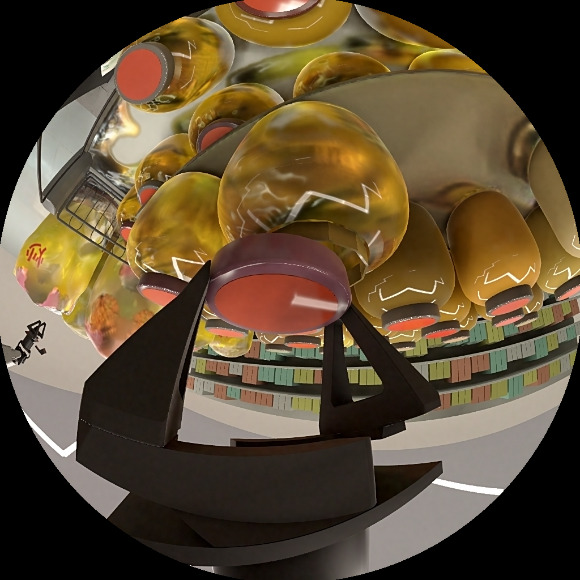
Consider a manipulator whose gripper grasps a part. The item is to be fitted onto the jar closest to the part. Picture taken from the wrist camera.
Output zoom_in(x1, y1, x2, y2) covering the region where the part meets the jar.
zoom_in(130, 100, 430, 400)
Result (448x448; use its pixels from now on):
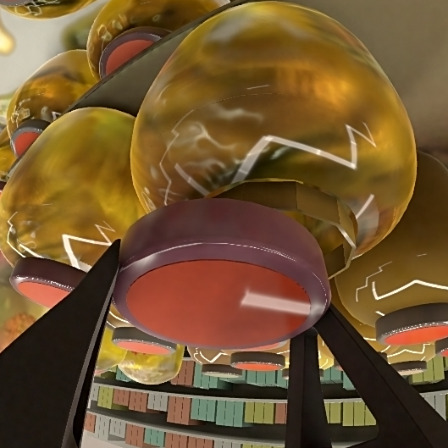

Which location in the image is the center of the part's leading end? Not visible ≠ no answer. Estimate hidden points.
[219, 276]

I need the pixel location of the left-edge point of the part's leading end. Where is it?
[121, 275]

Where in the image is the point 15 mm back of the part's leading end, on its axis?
[218, 314]

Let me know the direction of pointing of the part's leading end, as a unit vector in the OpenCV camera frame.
[0.00, -0.85, 0.53]

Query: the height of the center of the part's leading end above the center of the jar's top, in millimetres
12 mm

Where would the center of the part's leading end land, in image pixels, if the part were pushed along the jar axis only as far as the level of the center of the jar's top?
[222, 247]

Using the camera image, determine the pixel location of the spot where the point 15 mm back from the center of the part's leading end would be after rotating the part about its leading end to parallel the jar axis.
[215, 317]

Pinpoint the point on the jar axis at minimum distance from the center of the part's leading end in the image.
[273, 285]

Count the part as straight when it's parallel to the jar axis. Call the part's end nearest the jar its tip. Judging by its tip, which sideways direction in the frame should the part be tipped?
Right

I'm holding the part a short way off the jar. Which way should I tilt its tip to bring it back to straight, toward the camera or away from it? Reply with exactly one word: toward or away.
toward

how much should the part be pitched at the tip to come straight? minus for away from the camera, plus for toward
+8°

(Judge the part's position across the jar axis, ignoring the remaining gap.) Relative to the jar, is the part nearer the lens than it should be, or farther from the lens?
Nearer

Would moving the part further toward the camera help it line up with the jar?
No

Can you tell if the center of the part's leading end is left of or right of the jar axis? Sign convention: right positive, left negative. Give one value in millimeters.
-19

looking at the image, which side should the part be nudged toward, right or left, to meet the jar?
right
